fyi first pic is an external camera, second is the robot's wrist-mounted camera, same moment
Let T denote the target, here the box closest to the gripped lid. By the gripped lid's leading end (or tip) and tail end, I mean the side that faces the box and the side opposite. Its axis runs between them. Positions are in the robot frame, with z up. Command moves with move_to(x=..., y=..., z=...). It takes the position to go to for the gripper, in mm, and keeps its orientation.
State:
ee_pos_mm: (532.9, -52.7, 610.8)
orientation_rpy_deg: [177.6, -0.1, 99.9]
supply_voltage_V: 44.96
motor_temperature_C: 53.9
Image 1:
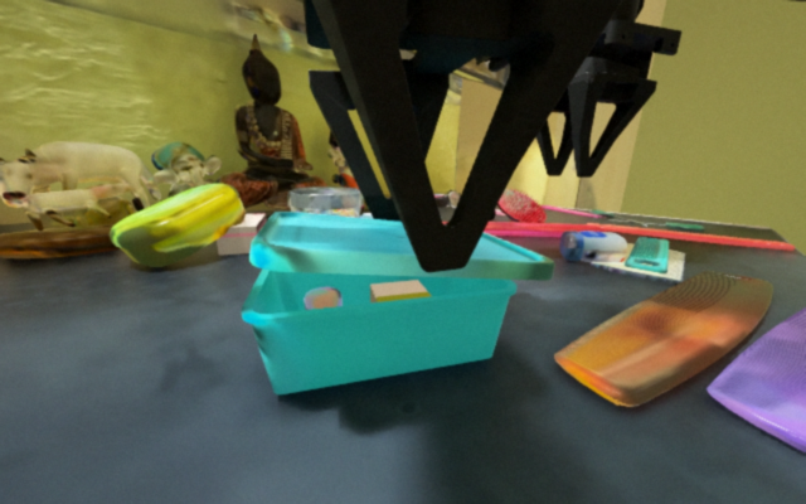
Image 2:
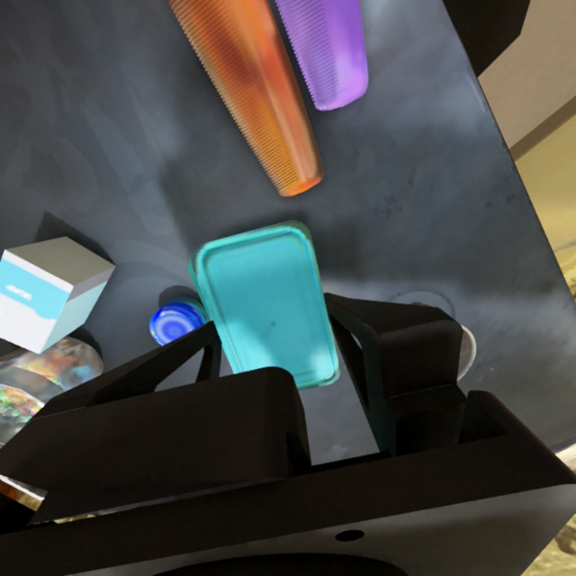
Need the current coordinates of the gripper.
(532.9, -52.7, 610.8)
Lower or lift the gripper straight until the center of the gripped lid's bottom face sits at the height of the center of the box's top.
move_to(x=532.9, y=-52.7, z=596.7)
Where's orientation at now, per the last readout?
[177.6, -0.1, 99.9]
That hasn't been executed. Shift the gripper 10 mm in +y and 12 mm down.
move_to(x=532.9, y=-42.7, z=598.8)
